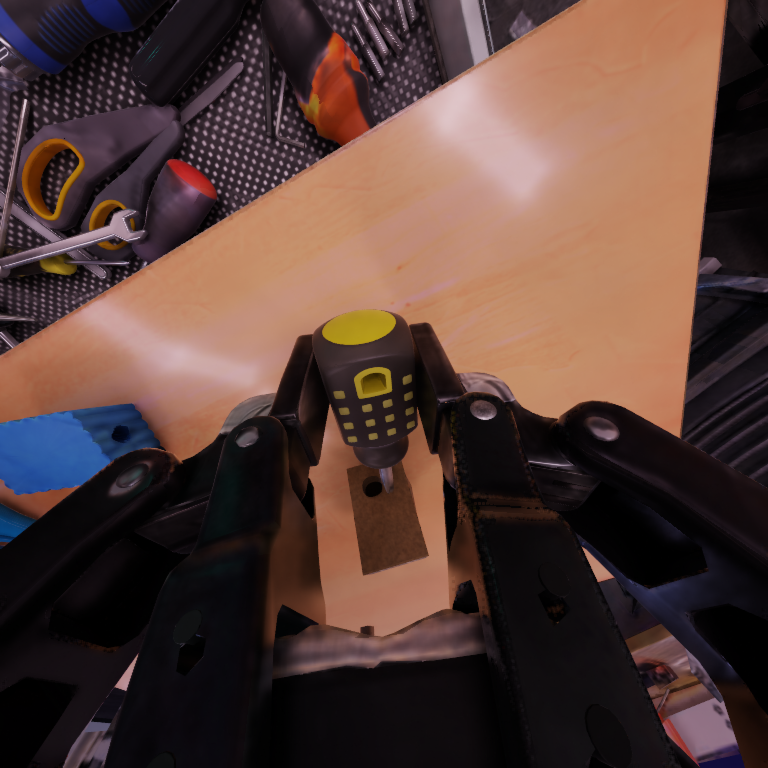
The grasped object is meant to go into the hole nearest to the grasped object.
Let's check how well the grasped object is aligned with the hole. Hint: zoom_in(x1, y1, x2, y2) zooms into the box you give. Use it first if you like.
zoom_in(330, 460, 430, 560)
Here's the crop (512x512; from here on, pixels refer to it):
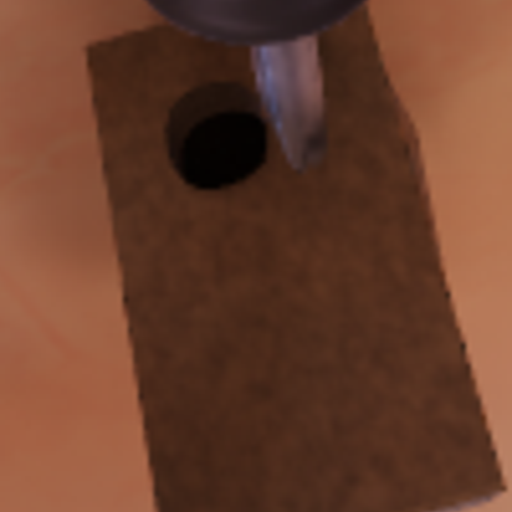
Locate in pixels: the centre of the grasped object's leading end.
x=306, y=160
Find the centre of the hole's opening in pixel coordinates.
x=217, y=134
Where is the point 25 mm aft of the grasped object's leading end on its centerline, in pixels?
x=282, y=24
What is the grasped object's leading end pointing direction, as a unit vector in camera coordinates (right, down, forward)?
[0.10, 0.76, 0.64]
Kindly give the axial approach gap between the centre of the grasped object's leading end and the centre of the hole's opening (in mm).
10.4 mm
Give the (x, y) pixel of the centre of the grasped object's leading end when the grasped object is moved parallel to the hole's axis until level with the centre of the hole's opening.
x=312, y=183
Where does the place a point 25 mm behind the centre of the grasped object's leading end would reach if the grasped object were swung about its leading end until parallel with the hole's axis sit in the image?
x=287, y=91
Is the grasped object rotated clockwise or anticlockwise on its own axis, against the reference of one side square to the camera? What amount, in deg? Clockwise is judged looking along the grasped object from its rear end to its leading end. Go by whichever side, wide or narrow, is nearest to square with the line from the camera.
anticlockwise, 15°
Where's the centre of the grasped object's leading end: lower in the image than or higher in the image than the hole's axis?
lower
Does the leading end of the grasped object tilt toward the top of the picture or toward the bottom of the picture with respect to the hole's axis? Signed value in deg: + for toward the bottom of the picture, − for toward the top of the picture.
14
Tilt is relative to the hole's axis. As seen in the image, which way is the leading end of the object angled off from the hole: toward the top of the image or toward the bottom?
bottom
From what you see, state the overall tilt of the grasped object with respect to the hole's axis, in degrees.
14°
